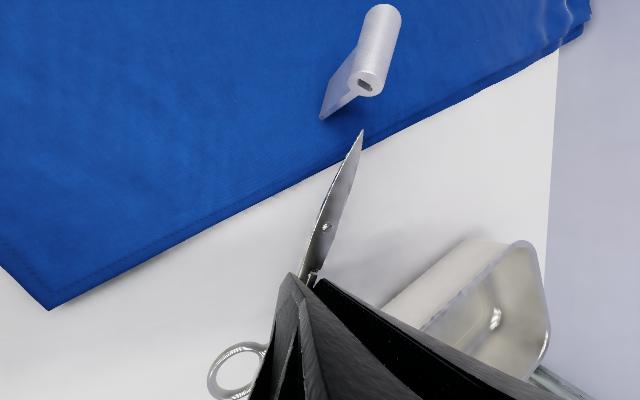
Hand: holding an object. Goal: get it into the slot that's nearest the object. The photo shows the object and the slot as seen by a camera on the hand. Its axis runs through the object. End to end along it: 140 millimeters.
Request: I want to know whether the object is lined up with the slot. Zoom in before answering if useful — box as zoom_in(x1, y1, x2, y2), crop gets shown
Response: zoom_in(280, 0, 480, 200)
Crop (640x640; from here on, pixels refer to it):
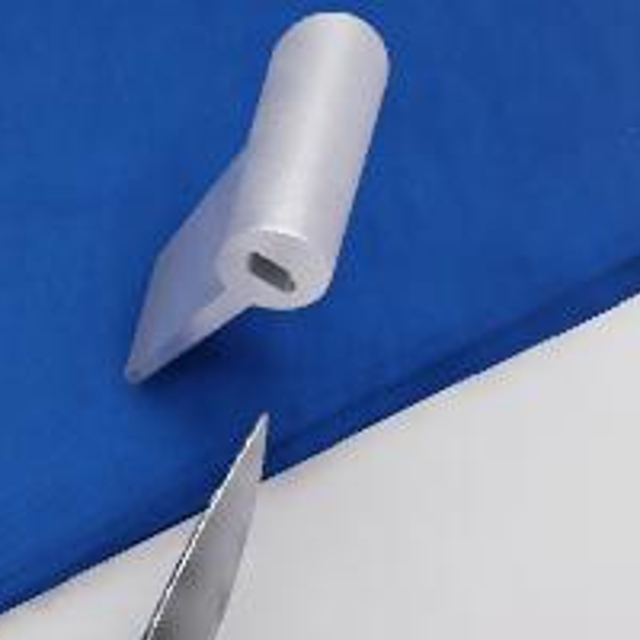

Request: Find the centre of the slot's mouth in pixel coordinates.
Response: (271, 273)

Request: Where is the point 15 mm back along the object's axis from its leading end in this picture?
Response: (226, 515)

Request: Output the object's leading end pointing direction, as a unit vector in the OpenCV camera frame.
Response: [0.35, -0.93, -0.07]

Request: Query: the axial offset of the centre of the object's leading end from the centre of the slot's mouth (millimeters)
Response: 23.7

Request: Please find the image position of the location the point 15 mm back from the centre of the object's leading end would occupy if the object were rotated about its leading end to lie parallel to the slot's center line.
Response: (236, 517)

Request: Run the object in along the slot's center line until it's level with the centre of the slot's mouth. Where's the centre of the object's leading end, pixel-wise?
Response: (311, 252)

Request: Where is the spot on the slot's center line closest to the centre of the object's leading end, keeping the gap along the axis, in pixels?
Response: (228, 423)

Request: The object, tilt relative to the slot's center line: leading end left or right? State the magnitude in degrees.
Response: 5 degrees right

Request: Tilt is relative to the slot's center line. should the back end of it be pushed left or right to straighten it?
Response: right

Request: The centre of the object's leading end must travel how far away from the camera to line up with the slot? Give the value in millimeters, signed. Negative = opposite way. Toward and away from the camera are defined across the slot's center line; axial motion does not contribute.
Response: +6.0

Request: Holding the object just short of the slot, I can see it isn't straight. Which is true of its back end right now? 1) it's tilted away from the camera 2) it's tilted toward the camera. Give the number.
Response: 1

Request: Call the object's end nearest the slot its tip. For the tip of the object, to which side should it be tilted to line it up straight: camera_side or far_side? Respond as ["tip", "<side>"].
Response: ["tip", "far_side"]
